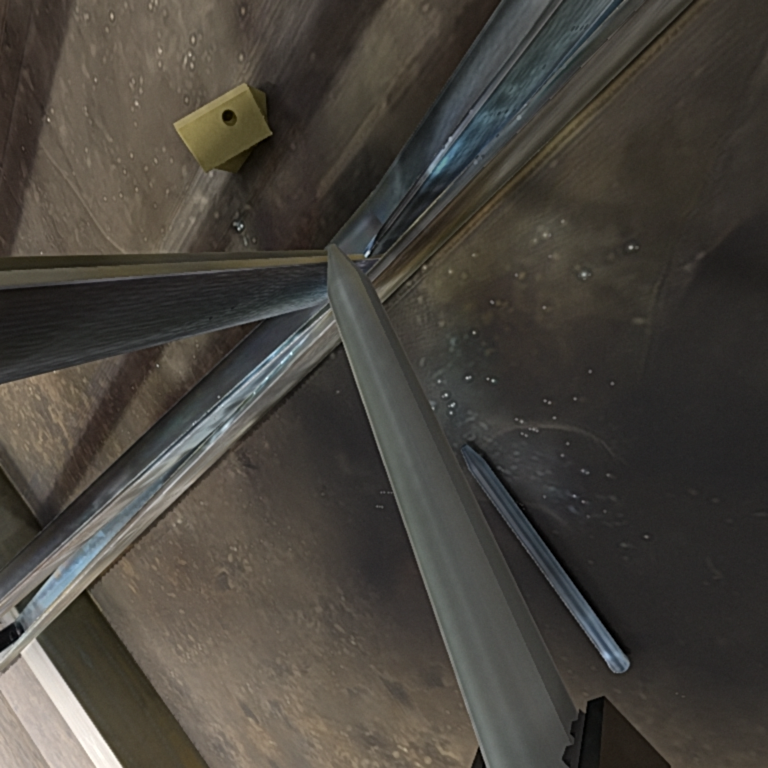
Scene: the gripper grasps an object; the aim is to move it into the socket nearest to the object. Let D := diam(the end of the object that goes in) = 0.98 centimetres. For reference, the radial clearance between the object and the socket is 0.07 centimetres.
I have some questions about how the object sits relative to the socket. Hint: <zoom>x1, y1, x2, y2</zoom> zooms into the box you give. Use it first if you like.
<zoom>150, 80, 400, 330</zoom>
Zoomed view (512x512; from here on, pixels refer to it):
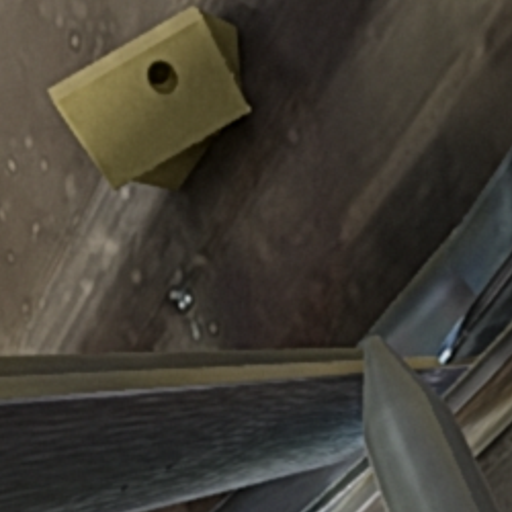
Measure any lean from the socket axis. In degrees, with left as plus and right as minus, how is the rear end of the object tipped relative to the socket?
+9.3°
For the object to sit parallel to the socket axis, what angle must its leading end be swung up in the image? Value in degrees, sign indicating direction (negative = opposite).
-1.1
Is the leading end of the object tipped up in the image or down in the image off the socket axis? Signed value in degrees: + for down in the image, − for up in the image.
-1.1
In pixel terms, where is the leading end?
(373, 342)
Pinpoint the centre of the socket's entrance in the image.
(162, 77)
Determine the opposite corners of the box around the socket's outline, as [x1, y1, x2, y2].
[146, 60, 177, 94]
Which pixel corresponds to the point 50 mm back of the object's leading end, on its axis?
(431, 484)
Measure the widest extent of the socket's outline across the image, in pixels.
36 px
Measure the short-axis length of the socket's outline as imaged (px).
29 px
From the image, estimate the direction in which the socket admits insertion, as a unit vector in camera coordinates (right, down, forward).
[-0.44, -0.66, 0.61]
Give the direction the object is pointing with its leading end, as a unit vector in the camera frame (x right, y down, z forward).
[-0.29, -0.72, 0.64]
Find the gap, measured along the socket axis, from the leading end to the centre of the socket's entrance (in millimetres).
221.2 mm
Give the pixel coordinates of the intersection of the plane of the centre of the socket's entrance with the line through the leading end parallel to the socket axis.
(163, 78)
